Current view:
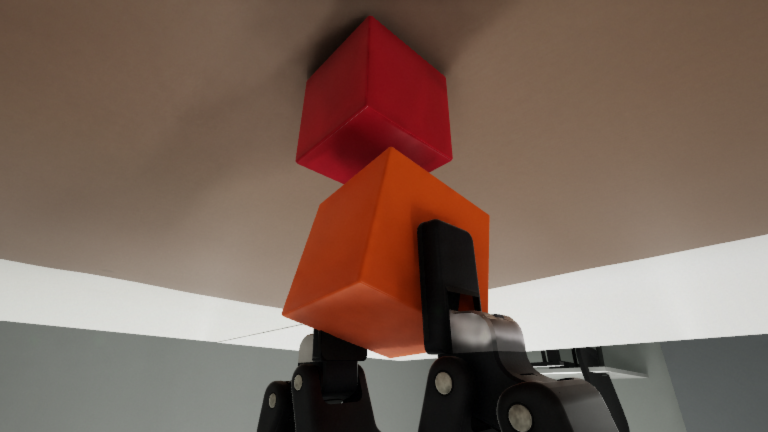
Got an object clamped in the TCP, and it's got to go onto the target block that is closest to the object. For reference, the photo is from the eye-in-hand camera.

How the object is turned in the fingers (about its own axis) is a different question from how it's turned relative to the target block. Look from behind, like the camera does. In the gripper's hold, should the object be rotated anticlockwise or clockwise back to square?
It should be rotated clockwise by 8 degrees.
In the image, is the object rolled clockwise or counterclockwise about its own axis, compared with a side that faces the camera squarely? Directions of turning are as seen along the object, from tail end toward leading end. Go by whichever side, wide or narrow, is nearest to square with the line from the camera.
Clockwise
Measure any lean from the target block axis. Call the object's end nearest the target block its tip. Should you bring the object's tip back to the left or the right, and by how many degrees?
The left, 10°
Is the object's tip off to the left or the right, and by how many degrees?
The right, 10°
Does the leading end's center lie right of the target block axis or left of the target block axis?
Right
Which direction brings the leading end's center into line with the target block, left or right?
Left
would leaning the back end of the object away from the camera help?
yes
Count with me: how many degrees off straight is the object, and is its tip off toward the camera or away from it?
9 degrees, away from the camera.
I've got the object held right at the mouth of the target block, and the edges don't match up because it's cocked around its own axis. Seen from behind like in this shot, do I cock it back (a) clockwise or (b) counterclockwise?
a
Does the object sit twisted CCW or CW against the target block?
It sits twisted 6° CCW.
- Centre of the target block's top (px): [373, 162]
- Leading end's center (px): [400, 208]
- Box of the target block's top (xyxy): [293, 104, 454, 201]
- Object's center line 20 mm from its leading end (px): [392, 251]
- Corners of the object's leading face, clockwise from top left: [319, 203], [391, 144], [490, 214], [407, 253]
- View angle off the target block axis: 56°
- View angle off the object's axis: 54°
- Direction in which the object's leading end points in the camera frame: [0.18, -0.80, 0.57]
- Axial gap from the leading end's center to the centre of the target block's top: 21.5 mm
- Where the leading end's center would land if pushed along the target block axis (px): [400, 164]
